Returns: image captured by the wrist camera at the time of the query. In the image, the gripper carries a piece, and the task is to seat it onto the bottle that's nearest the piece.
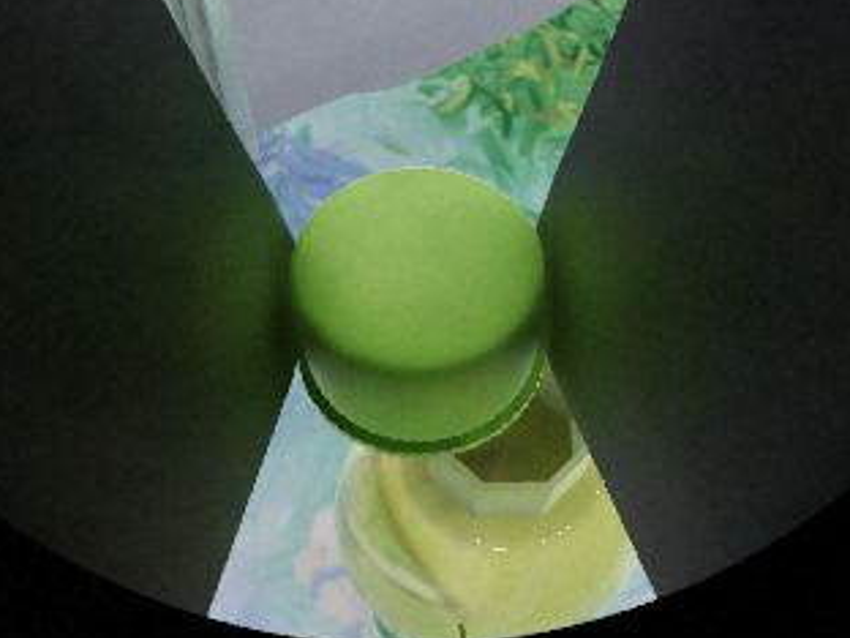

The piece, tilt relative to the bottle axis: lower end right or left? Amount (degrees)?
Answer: 1° right
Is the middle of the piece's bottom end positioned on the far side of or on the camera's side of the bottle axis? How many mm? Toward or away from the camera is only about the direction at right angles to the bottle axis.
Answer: 2 mm to the far side
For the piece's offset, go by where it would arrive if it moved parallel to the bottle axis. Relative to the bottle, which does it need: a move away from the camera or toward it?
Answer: toward
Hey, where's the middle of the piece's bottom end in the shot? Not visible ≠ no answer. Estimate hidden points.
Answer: x=421, y=344
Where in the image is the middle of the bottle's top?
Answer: x=514, y=413
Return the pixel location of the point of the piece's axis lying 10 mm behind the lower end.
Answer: x=419, y=304
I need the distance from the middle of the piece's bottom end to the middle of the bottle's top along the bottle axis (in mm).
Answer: 16
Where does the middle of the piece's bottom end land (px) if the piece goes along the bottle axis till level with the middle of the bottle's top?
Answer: x=423, y=394
